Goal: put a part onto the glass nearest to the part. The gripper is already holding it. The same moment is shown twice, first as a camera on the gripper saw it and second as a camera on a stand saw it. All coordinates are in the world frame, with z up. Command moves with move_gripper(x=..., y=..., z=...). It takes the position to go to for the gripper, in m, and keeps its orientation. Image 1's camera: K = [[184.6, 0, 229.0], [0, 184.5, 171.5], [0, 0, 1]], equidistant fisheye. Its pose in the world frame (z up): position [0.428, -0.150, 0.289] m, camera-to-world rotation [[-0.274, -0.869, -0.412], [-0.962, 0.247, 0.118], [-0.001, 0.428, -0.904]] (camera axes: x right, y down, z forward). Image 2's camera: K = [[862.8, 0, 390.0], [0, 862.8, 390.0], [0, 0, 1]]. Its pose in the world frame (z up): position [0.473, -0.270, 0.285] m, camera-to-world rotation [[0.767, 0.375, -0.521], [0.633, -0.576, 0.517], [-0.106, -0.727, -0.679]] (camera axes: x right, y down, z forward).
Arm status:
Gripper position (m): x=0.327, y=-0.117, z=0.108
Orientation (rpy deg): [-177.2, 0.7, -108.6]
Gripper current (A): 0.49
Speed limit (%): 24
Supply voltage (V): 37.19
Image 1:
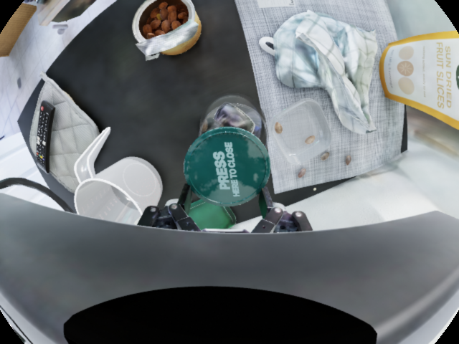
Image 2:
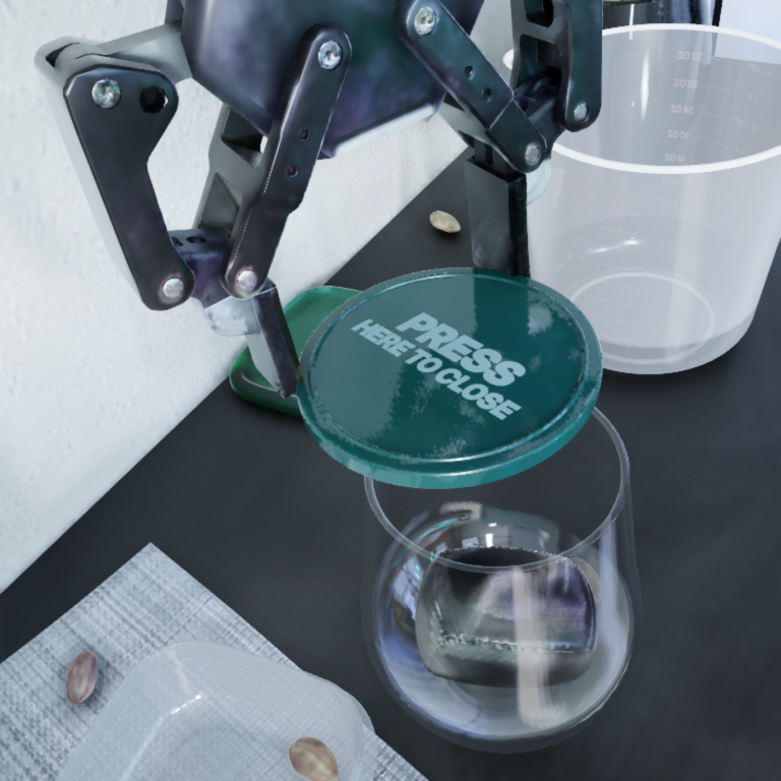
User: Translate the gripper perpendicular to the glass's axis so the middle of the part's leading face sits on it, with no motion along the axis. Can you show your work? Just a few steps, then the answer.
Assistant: Now at x=0.327, y=-0.117, z=0.108
Move by x=0.027, y=-0.015, z=0.000
x: 0.327 + 0.027 = 0.354
y: -0.117 - 0.015 = -0.132
z: 0.108 + 0.000 = 0.108
Final answer: move_gripper(x=0.354, y=-0.132, z=0.108)
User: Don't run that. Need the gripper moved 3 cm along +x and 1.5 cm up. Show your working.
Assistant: Now at x=0.327, y=-0.117, z=0.108
Move by x=0.030, y=0.000, z=0.015
x: 0.327 + 0.030 = 0.357
y: -0.117 + 0.000 = -0.117
z: 0.108 + 0.015 = 0.123
Final answer: move_gripper(x=0.357, y=-0.117, z=0.123)
